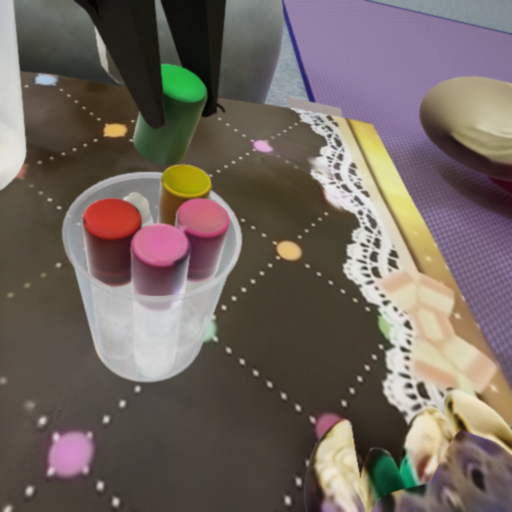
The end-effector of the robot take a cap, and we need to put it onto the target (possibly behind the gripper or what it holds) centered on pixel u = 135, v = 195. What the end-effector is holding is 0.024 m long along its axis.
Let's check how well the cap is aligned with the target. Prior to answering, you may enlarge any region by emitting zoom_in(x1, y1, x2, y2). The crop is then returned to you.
zoom_in(70, 10, 280, 220)
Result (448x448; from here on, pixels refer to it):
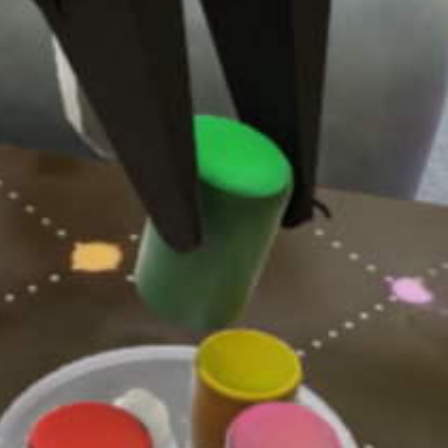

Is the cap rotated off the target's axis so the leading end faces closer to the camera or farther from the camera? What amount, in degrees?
Farther, 8.0°

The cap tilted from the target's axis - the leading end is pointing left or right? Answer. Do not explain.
Left

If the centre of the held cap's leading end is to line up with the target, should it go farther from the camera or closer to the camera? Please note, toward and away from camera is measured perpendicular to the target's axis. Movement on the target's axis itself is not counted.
Closer
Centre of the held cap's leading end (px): (192,288)
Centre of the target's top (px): (139,395)
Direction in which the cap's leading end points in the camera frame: [-0.40, 0.51, 0.76]
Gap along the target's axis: 16.9 mm
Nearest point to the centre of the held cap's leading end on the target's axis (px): (139,306)
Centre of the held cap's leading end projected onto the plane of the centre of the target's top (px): (187,376)
